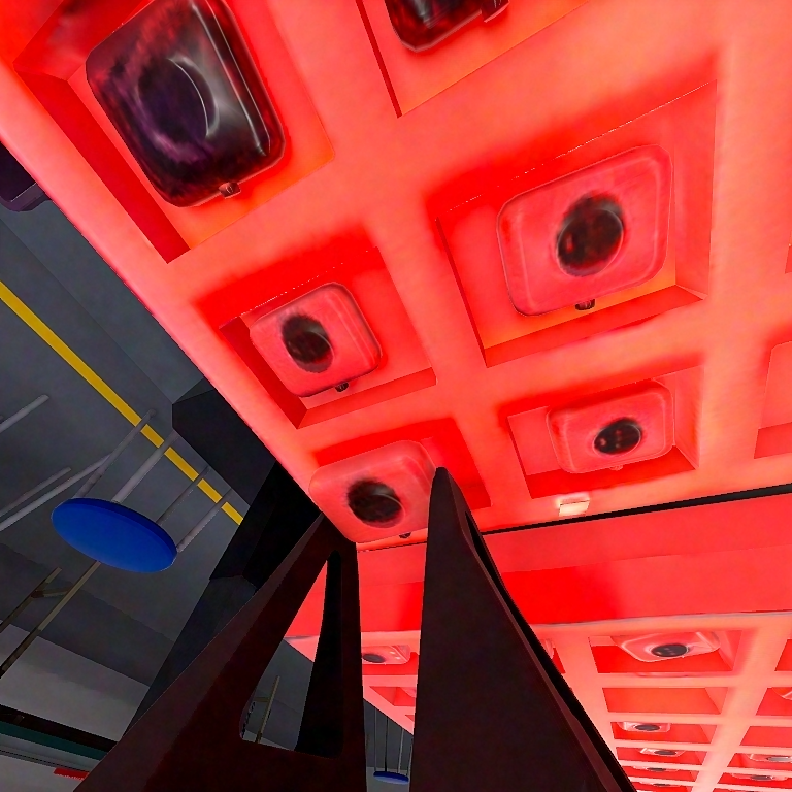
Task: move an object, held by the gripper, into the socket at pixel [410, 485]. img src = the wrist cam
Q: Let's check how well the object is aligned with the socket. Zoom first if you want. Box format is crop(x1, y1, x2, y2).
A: crop(190, 240, 590, 640)
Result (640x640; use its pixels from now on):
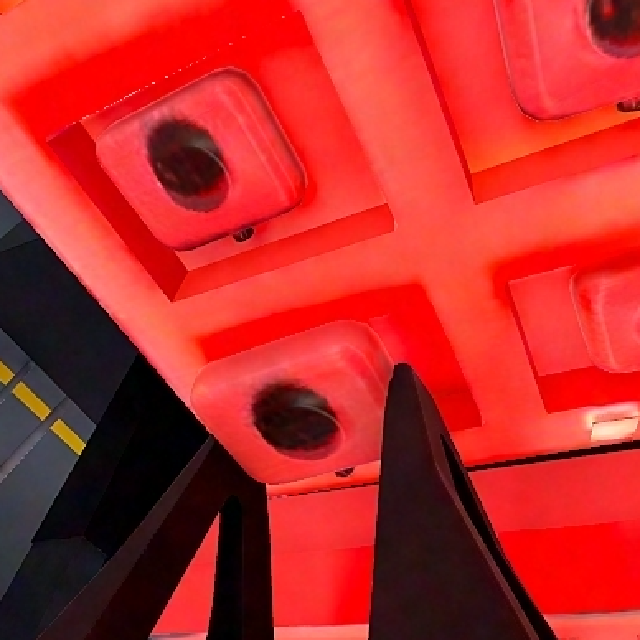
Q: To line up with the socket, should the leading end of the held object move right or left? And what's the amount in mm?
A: right, 10.5 mm
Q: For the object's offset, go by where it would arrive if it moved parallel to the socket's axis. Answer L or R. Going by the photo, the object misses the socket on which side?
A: L
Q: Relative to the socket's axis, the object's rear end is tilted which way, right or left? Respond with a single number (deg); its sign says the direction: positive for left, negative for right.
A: -2
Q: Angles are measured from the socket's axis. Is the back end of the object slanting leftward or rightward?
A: It slants rightward.
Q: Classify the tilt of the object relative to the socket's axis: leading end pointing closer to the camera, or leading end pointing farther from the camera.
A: farther
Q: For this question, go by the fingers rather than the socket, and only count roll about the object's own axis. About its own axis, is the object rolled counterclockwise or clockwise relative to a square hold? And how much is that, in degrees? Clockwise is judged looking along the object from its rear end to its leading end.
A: clockwise, 3°
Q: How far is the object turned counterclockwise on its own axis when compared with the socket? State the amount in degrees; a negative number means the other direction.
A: 1
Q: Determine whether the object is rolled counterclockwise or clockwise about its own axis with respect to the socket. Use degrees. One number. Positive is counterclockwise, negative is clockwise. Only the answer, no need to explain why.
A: 1
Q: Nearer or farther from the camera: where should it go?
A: farther
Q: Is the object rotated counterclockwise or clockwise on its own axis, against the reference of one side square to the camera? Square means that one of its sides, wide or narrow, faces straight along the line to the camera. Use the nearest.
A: counterclockwise
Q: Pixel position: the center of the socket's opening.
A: (352, 392)
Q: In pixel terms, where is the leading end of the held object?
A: (308, 394)
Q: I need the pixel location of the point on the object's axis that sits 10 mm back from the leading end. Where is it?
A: (304, 432)
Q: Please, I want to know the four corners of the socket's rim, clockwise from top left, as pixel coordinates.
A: (215, 359), (431, 301), (486, 425), (293, 460)
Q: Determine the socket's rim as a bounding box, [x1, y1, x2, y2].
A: [215, 301, 486, 460]
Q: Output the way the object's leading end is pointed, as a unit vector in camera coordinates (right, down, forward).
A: [0.06, -0.53, 0.85]
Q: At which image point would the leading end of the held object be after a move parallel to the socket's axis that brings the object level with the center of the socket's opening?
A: (321, 323)
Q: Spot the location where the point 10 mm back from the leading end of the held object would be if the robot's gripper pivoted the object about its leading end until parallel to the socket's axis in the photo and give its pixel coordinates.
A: (301, 434)
